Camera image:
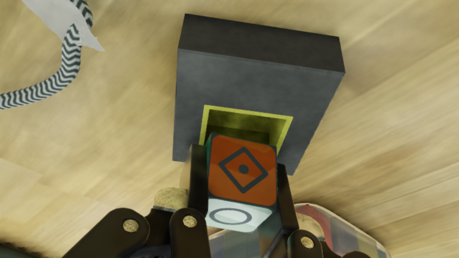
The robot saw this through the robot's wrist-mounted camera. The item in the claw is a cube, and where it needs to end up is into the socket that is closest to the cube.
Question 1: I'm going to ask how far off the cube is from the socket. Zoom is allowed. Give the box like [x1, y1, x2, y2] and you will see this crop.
[170, 88, 340, 258]
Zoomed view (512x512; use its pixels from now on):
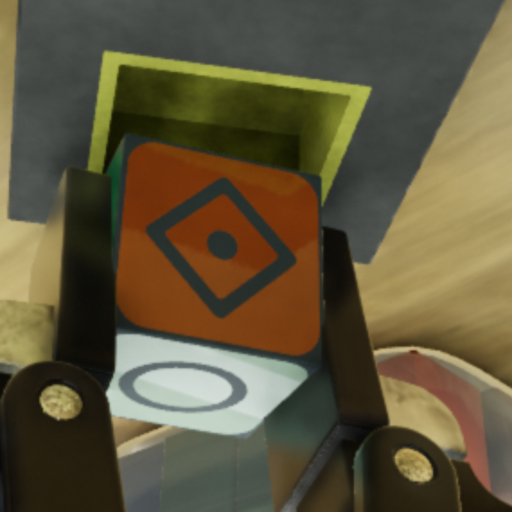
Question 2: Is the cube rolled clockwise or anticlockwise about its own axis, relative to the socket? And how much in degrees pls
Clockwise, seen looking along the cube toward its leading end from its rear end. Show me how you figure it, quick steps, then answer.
Across its leading end, its midline runs from (99, 183) to (284, 223)
Matched to the socket, that would run from (96, 192) to (289, 215)
So it's rolled about 10° clockwise
Final answer: Clockwise, 10°
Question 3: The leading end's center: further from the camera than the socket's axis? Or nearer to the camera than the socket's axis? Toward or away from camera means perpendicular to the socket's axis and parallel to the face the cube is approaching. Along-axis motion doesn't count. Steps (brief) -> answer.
Leading end at (193, 203), socket at (216, 149)
Gap along the axis ≈ 3.9 mm
Pushed straight in, it lands at (194, 182)
Its miss has a component of 33.8 px further from the camera
Scale that way ≈ 4.0 px/mm
Offset = 33.8 / 4.0 = 8.4 mm
Final answer: Further
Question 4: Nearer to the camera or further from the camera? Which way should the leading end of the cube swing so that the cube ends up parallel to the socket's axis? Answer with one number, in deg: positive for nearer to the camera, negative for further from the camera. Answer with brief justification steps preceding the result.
If it were straight, the cube would be seen about 55° from end-on
It's seen about 59° from end-on
Its rear end leans 59 - 55 = 4° further from the camera, so its leading end points nearer to the camera
Final answer: -4
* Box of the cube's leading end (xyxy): [75, 131, 322, 265]
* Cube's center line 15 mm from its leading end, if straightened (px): (188, 290)
